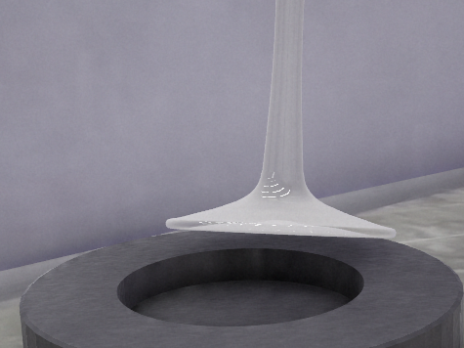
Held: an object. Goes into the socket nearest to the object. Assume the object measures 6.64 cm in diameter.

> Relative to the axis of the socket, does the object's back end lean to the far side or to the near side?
far side

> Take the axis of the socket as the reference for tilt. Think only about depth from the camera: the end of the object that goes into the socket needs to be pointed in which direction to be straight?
Away from the camera

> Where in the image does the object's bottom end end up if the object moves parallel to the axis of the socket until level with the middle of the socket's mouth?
(280, 262)

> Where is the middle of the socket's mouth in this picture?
(240, 283)

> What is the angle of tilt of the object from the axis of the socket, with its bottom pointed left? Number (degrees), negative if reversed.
5

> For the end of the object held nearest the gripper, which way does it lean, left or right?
right

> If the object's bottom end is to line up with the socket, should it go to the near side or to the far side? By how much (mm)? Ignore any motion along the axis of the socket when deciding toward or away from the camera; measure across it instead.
18.5 mm to the near side

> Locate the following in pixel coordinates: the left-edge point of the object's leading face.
(165, 228)

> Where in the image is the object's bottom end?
(280, 233)

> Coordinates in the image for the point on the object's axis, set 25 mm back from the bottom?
(284, 147)
